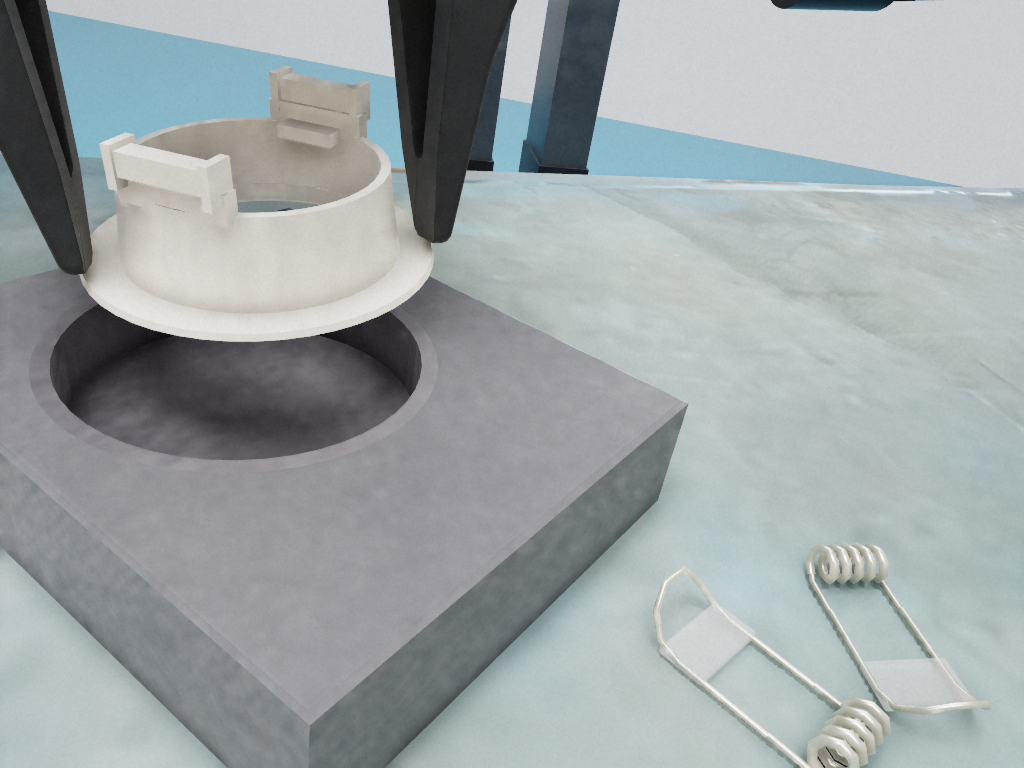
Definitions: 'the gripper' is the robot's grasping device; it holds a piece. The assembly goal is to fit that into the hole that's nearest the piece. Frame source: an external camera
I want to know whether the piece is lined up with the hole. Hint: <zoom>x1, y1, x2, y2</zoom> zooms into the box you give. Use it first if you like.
<zoom>0, 0, 630, 630</zoom>
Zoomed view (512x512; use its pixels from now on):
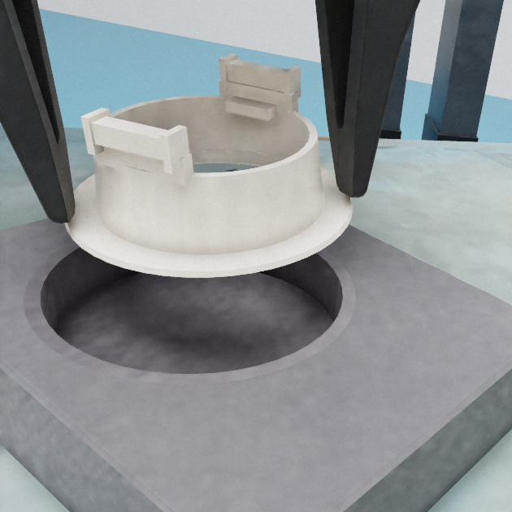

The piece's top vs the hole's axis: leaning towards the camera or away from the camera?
towards

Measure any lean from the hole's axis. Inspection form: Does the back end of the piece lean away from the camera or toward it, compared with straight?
The back end leans 2° toward the camera.

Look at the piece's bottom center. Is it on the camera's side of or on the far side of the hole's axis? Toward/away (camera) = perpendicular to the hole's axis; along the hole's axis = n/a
far side

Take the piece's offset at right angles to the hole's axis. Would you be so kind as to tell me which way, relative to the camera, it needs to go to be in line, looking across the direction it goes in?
Toward the camera

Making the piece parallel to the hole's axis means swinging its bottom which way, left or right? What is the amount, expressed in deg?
4 degrees left

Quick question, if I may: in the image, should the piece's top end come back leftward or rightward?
It should come back 4° rightward.

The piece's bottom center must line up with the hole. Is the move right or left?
left

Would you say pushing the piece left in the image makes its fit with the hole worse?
No

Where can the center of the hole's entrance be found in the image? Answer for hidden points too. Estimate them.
(200, 284)

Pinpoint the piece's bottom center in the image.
(215, 207)

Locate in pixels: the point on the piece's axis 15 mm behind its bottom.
(209, 144)

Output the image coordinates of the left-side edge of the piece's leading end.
(66, 212)

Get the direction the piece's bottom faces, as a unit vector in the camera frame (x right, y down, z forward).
[-0.09, 0.81, 0.58]

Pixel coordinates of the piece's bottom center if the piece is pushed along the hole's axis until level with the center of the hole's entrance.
(216, 263)

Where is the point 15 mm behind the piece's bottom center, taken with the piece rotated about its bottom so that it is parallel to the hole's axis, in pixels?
(215, 143)

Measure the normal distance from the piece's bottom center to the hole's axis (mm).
10
